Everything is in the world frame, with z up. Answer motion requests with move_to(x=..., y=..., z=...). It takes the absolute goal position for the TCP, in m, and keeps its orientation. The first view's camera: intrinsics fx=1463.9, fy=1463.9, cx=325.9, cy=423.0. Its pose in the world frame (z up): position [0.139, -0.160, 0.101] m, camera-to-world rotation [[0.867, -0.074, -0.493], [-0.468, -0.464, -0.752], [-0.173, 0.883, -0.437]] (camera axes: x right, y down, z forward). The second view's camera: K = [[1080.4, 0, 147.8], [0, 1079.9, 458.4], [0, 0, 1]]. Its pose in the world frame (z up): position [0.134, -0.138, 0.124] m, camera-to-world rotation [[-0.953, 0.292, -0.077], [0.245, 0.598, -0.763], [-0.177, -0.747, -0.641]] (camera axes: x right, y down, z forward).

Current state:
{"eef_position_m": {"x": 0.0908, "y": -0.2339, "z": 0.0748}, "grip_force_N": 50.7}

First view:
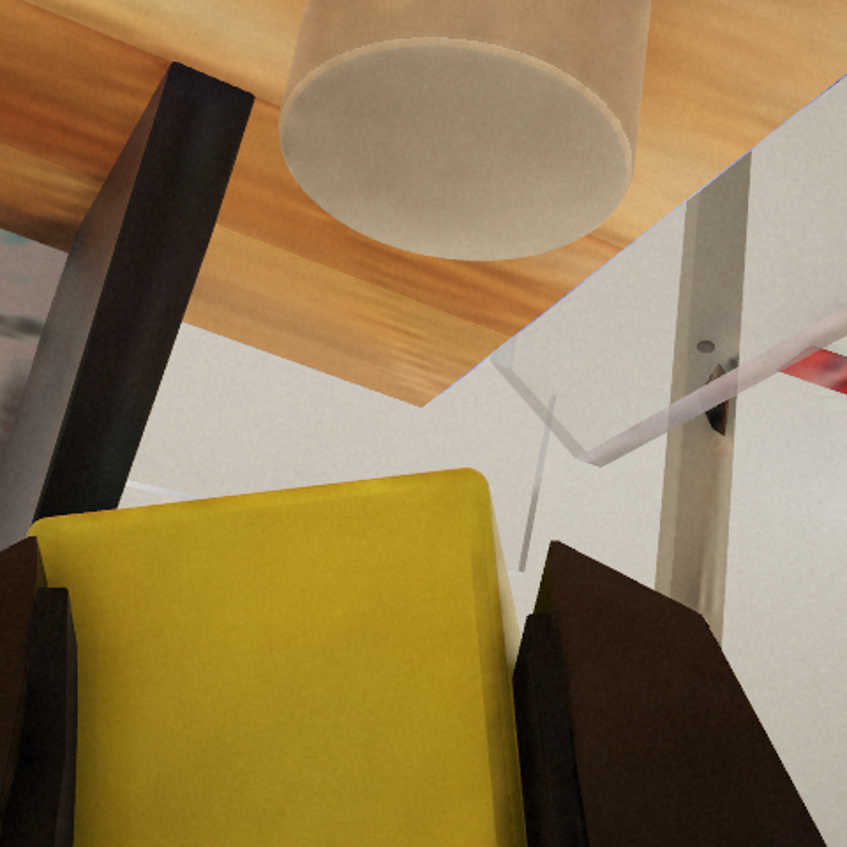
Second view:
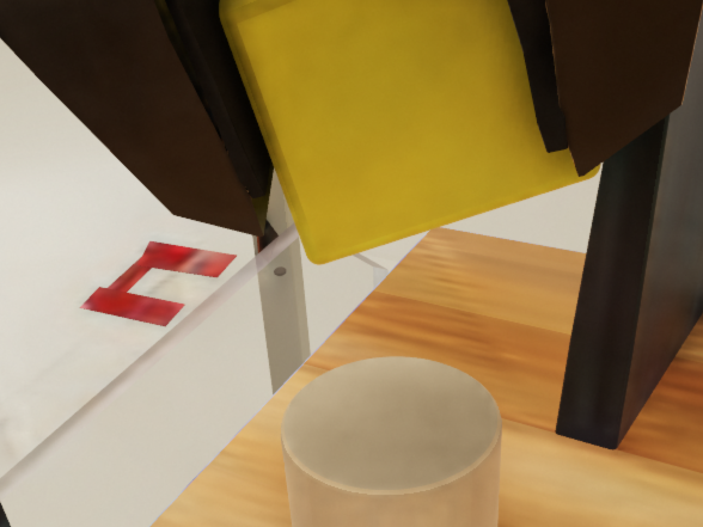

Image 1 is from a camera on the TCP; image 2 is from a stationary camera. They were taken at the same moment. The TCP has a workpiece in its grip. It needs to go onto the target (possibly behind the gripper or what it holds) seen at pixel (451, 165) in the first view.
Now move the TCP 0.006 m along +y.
move_to(x=0.0908, y=-0.2279, z=0.0748)
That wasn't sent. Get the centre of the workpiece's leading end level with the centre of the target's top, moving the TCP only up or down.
move_to(x=0.0908, y=-0.2339, z=0.0378)
